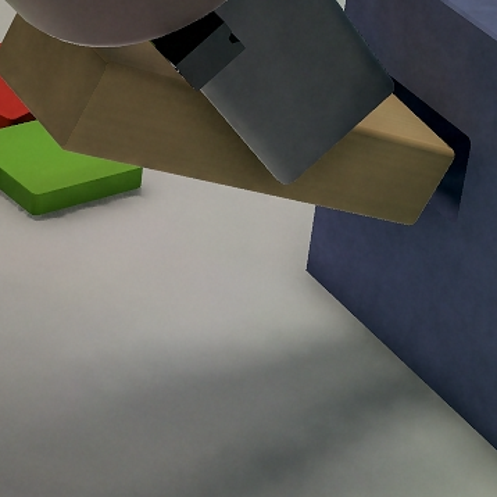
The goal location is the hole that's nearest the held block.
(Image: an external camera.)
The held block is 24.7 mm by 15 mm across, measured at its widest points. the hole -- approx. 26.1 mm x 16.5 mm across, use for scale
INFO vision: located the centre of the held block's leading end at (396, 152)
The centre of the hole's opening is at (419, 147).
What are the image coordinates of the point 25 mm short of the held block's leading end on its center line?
(291, 125)
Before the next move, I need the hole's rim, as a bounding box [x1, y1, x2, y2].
[371, 71, 472, 226]
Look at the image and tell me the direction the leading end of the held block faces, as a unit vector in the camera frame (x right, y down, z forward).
[0.70, 0.14, 0.70]
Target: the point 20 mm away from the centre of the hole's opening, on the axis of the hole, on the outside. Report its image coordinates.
(320, 165)
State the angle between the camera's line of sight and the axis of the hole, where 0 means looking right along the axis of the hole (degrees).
56.0
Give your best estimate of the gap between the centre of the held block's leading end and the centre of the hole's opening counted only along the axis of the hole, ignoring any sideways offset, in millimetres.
5
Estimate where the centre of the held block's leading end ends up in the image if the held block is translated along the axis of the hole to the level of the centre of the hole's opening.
(419, 148)
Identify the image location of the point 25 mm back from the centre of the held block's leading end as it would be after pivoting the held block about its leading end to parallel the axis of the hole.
(270, 175)
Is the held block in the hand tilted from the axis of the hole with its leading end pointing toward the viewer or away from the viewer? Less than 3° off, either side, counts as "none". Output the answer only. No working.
Away
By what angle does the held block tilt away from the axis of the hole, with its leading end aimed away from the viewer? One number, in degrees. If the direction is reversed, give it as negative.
15.2
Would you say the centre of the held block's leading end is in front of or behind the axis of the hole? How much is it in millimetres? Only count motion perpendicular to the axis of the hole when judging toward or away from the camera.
0 mm
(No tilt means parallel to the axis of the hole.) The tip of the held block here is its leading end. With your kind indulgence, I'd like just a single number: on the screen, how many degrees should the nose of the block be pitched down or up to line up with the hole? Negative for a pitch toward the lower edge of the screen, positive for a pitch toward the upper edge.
+16.7°
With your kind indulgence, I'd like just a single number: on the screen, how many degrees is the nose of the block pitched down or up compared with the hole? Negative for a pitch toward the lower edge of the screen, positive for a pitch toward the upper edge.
-16.7°
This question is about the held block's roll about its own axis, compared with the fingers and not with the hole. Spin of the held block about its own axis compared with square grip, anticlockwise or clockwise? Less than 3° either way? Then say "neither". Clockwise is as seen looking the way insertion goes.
neither
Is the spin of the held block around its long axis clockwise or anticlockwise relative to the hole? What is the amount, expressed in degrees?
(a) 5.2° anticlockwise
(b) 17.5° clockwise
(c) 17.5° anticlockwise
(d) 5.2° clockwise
d
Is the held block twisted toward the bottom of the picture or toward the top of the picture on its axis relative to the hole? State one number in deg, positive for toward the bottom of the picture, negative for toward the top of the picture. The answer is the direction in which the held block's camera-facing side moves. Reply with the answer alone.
5.2
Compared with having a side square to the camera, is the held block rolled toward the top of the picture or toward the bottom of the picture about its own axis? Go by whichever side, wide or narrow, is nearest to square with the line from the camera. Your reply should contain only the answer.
Down
